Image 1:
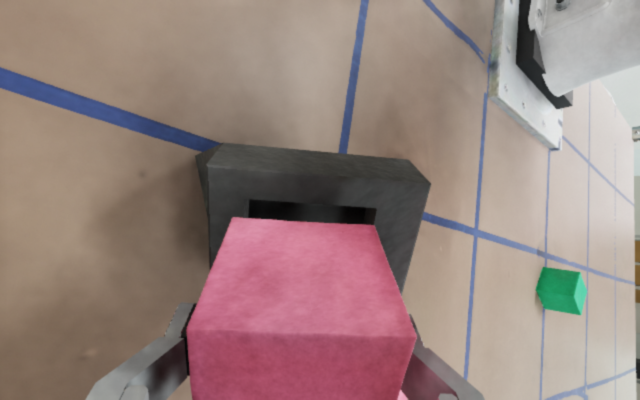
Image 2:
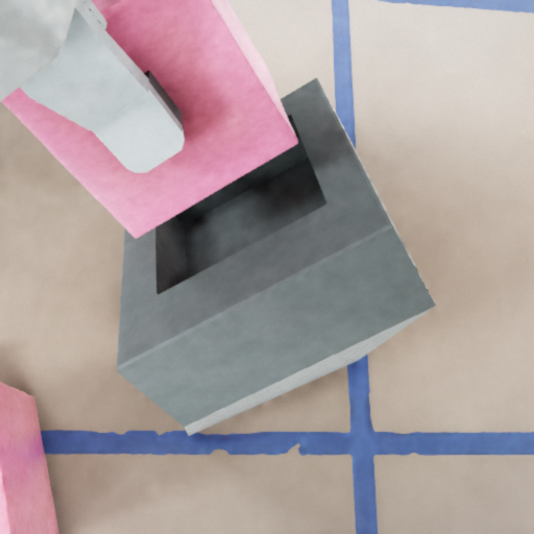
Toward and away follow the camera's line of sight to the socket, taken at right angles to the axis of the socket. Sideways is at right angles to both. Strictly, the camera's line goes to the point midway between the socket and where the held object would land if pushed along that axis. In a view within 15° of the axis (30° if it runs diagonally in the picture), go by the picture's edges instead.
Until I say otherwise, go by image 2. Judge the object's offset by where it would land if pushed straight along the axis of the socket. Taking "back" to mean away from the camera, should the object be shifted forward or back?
forward

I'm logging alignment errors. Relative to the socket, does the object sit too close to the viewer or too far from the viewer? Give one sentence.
It sits too far from the viewer.

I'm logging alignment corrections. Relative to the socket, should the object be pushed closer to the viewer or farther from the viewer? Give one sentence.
It should be pushed closer to the viewer.

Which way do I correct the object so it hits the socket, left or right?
left

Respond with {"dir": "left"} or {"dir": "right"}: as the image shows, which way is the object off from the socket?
{"dir": "right"}
